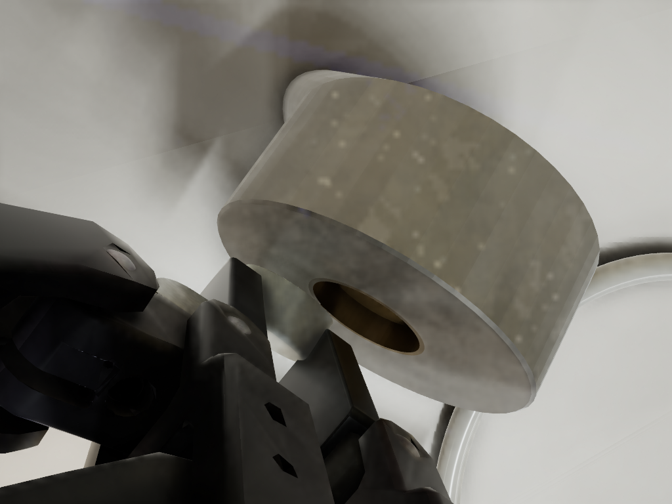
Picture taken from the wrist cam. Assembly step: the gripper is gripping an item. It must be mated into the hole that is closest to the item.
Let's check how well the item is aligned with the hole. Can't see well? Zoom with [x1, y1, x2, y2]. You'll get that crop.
[140, 110, 530, 500]
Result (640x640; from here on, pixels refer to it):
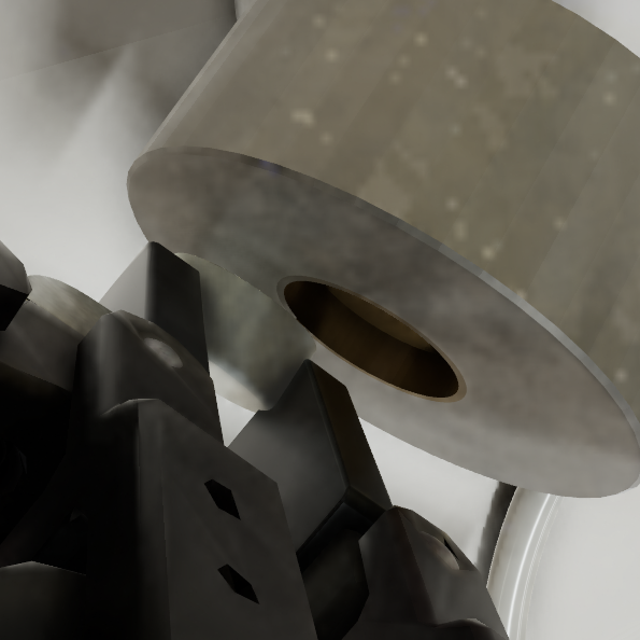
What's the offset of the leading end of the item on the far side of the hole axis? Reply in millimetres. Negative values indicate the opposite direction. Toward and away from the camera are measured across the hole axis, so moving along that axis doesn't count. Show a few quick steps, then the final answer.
Leading end at (244, 303), hole at (369, 340)
Gap along the axis ≈ 3.0 mm
Pushed straight in, it lands at (256, 284)
Its miss has a component of 13.0 px away from the camera
Scale that way ≈ 2.39 px/mm
Offset = 13.0 / 2.39 = 5.4 mm
So: 5.4
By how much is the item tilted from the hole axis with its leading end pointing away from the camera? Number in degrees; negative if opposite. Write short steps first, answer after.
Leading end at (244, 303)
10 mm back along its center line: (200, 369)
If it were straight, that would be at (201, 368)
The difference has a component of 1.0 px away from the camera
At about 1.78 px/mm, that's 1.0 / 1.78 = 0.6 mm
Its tail end leans asin(0.6 / 10) = 3° that way, so its leading end points toward the camera
So: -3
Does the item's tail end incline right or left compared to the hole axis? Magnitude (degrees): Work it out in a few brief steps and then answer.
Leading end at (244, 303)
10 mm back along its center line: (200, 369)
If it were straight, that would be at (201, 368)
The difference has a component of 1.0 px left
At about 8.04 px/mm, that's 1.0 / 8.04 = 0.1 mm
Its tail end leans asin(0.1 / 10) = 1° that way, so its leading end points right
So: Left, 1°
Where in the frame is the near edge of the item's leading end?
(251, 284)
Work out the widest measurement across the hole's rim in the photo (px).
201 px
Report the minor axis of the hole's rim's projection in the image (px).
61 px
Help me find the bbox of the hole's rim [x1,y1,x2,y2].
[283, 281, 457, 397]
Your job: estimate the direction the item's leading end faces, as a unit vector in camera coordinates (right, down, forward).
[0.53, -0.80, 0.30]
